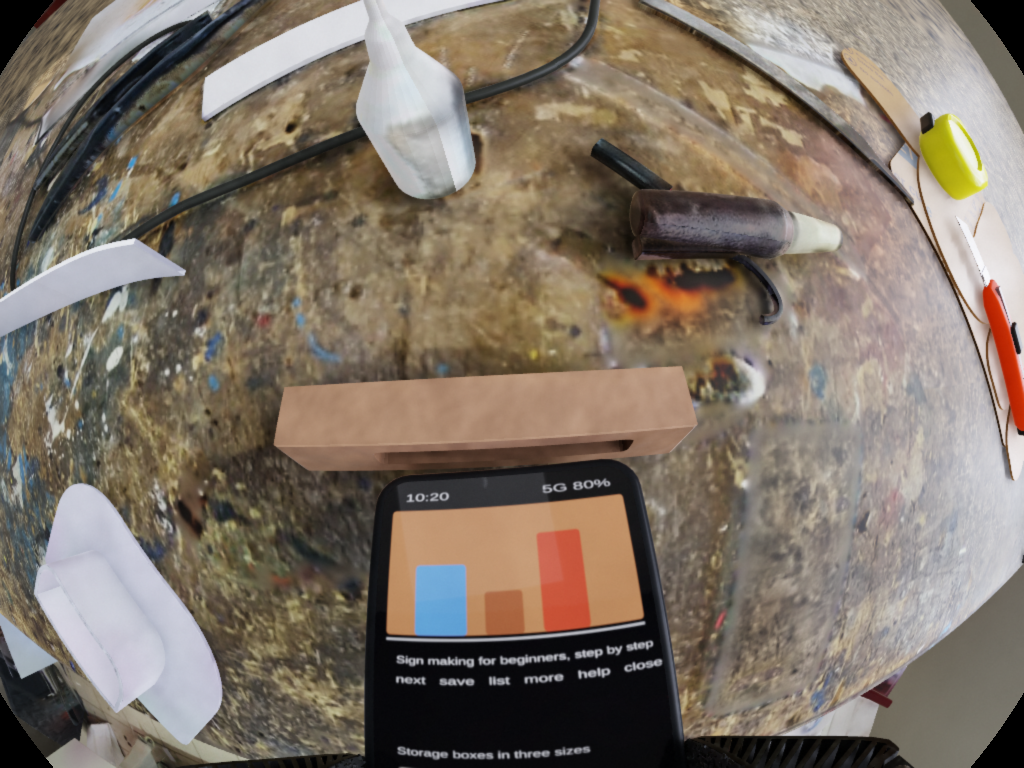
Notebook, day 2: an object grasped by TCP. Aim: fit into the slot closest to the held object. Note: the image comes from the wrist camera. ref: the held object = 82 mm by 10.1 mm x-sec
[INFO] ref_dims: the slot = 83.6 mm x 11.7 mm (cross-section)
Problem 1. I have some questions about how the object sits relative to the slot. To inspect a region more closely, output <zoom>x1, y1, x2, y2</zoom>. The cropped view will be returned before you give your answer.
<zoom>160, 288, 640, 768</zoom>
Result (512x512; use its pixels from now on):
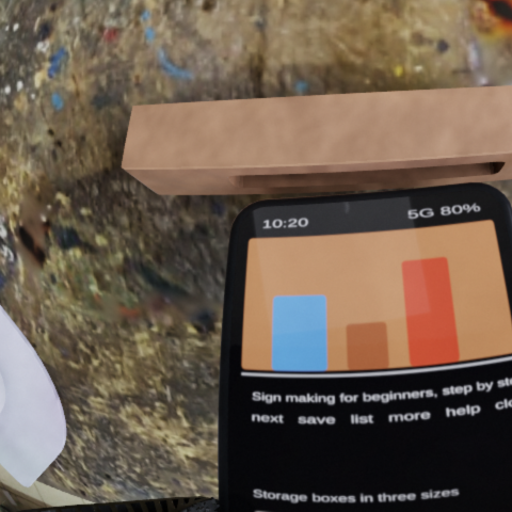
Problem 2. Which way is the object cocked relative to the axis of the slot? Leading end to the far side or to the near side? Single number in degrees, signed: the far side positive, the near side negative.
11
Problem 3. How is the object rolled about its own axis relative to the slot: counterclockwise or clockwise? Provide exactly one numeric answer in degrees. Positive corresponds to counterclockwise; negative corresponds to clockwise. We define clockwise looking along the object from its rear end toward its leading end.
4
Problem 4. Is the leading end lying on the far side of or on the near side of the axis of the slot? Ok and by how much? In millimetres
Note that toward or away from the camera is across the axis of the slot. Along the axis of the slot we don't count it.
Far side, 1.6 mm
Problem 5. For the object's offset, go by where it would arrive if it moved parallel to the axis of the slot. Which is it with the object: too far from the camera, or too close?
Too far from the camera, 1.6 mm.
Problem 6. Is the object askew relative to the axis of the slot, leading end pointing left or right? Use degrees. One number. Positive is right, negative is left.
0
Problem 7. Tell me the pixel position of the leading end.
(368, 197)
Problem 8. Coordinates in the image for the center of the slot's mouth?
(366, 177)
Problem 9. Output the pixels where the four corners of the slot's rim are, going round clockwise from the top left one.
(224, 175), (507, 160), (497, 174), (236, 188)
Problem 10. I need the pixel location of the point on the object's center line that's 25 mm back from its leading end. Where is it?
(372, 278)
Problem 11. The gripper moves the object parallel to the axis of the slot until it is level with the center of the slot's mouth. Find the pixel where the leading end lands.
(367, 178)
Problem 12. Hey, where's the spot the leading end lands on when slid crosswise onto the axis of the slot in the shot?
(367, 195)
